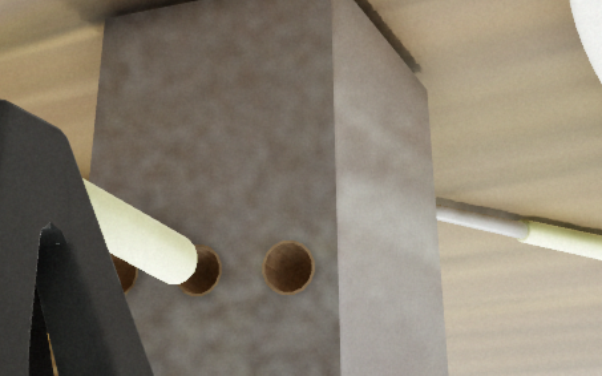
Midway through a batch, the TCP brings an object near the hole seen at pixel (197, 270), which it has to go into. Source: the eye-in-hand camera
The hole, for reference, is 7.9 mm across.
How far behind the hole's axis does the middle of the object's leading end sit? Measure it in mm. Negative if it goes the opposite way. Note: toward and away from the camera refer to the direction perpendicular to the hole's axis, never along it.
-10.0
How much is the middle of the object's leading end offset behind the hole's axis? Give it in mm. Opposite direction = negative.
-10.0
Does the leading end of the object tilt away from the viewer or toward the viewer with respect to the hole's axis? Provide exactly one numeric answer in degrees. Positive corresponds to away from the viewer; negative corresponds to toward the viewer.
-1
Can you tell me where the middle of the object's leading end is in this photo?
(182, 263)
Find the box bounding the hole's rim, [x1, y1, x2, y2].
[177, 247, 218, 293]
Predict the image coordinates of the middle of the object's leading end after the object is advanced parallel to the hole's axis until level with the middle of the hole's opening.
(243, 301)
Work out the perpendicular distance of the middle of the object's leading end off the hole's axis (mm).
10.0 mm
